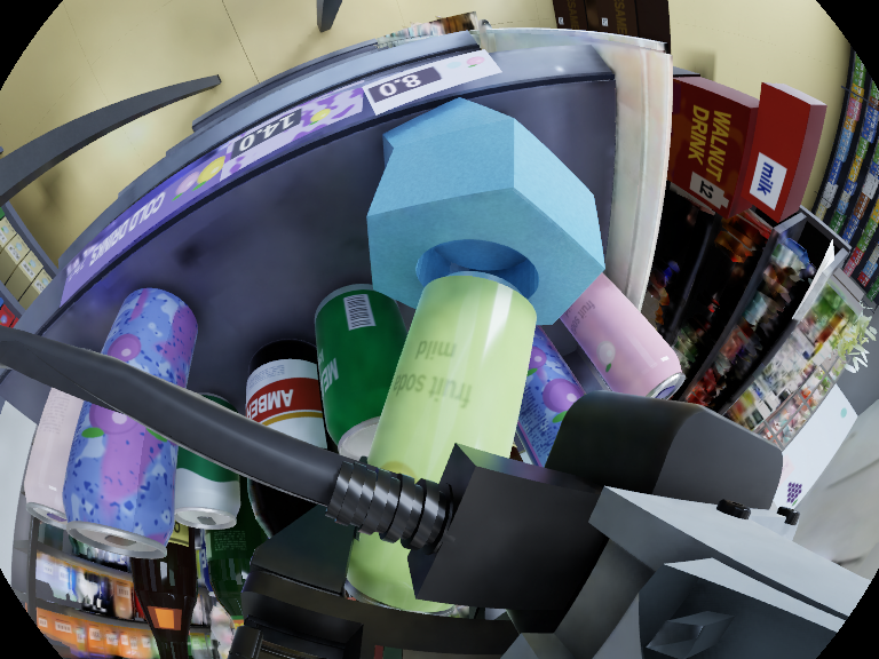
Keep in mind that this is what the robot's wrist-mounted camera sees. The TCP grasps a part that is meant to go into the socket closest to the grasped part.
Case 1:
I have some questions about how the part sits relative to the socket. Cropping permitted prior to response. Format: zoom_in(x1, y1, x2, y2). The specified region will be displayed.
zoom_in(140, 120, 650, 630)
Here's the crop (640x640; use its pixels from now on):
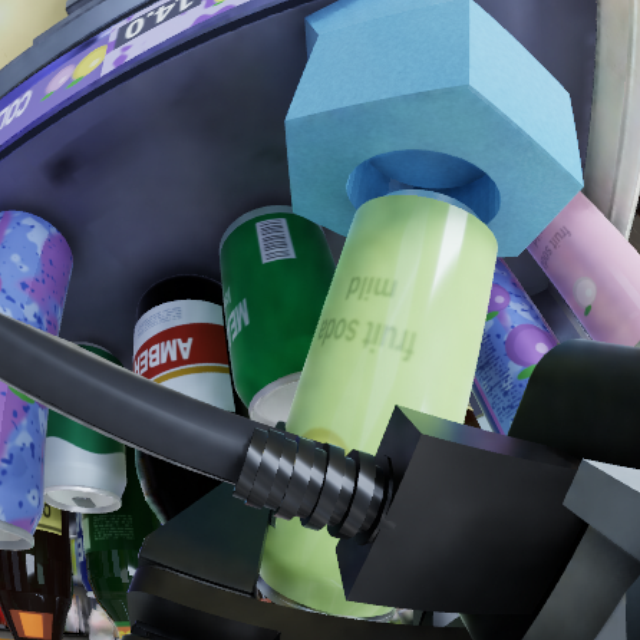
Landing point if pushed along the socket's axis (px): (429, 215)
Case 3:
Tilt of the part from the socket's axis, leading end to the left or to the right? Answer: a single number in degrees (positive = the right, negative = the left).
7
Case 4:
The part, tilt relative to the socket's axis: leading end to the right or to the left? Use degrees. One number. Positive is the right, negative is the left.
7
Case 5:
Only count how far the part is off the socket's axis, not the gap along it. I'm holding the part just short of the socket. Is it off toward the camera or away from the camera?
It's off away from the camera.
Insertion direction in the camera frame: [0.15, -0.90, 0.41]
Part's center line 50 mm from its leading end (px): (398, 339)
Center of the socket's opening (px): (423, 199)
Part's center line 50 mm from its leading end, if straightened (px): (414, 342)
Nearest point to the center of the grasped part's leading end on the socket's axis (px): (422, 206)
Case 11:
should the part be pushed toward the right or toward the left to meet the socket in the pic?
toward the left
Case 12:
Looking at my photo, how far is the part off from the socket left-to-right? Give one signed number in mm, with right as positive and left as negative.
+3.2 mm
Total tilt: 7 degrees
